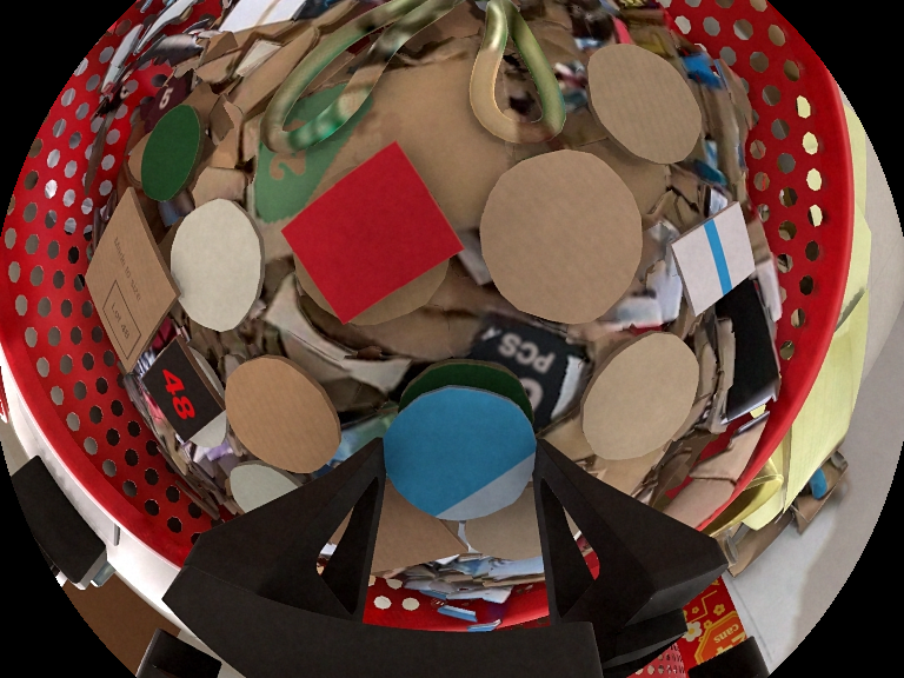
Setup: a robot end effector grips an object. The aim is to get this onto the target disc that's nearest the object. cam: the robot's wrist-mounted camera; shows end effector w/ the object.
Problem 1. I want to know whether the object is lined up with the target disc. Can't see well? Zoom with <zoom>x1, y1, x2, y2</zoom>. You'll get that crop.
<zoom>360, 310, 620, 570</zoom>
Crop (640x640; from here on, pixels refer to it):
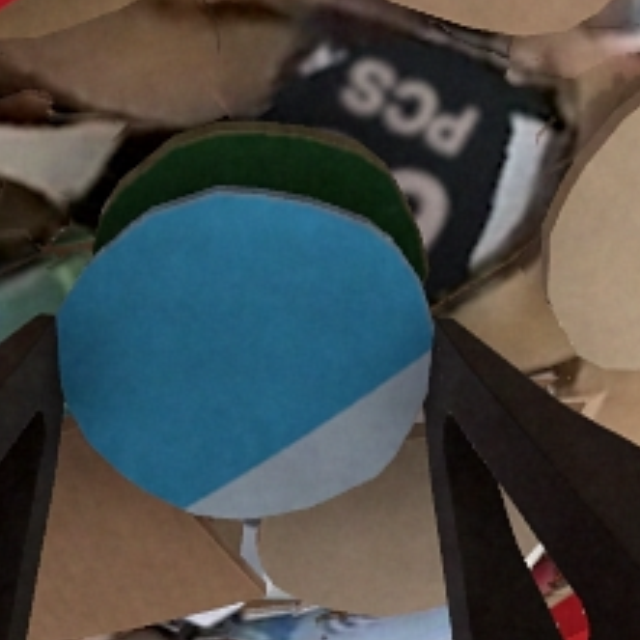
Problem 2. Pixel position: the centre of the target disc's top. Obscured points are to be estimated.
(260, 286)
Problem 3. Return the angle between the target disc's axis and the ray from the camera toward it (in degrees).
34
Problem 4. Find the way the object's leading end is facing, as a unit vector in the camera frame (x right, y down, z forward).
[0.02, -0.09, 1.00]
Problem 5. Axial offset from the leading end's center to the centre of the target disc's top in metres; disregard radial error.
0.0066 m
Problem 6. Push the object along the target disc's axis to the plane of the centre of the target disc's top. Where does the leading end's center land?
(244, 334)
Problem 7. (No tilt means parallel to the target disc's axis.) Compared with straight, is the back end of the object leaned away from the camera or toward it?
Toward the camera
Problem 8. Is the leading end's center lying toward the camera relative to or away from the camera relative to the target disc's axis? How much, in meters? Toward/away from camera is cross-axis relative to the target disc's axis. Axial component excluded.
0.0091 m away
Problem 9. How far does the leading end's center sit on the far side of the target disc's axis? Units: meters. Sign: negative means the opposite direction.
0.0091
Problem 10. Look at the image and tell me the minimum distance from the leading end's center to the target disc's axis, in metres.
0.0095
